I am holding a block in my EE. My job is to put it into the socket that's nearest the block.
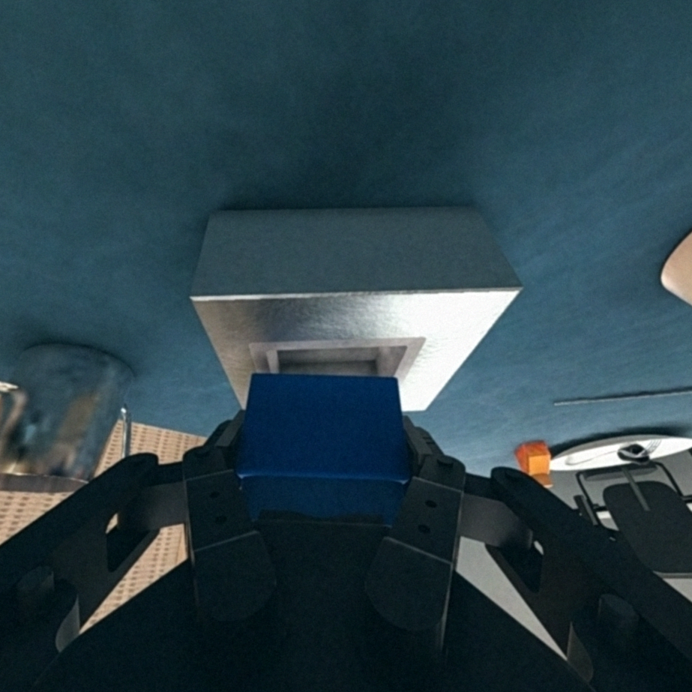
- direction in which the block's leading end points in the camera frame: [0.03, -0.81, 0.58]
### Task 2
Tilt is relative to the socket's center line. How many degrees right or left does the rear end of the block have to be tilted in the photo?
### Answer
5° right.
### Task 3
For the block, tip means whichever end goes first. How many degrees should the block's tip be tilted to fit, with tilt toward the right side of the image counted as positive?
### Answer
-5°
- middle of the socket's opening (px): (333, 379)
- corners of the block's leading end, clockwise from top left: (250, 372), (398, 376), (376, 424), (269, 420)
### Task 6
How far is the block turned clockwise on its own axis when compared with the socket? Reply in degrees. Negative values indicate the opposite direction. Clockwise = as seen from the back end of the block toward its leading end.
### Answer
-1
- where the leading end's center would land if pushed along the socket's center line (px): (321, 381)
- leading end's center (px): (323, 402)
